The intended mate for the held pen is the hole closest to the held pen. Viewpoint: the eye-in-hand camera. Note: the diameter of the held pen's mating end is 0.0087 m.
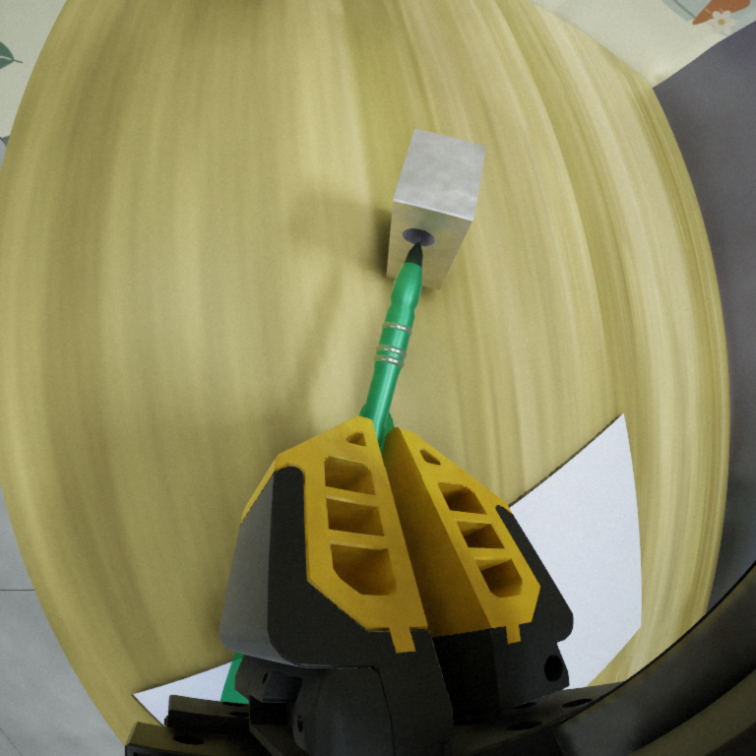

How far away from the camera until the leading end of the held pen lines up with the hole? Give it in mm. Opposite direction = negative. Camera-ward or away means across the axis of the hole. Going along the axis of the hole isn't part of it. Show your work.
Leading end at (418, 243), hole at (418, 237)
Gap along the axis ≈ 0.1 mm
Pushed straight in, it lands at (418, 243)
Its miss has a component of 5.7 px farther from the camera
Scale that way ≈ 1.5 px/mm
Offset = 5.7 / 1.5 = 3.8 mm
=> -3.8
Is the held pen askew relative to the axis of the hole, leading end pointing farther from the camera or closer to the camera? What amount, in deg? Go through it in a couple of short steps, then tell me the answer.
If it were straight, the held pen would be seen about 61° from end-on
It's seen about 61° from end-on
Its back end leans 61 - 61 = 0°
=> 0°
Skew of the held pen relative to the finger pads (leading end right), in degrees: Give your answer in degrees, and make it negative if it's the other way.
0
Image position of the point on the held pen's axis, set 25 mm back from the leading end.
(400, 314)
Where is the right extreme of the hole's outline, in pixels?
(434, 241)
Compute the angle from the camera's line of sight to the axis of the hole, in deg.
61
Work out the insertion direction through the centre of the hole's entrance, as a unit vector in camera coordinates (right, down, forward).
[0.25, -0.96, 0.13]
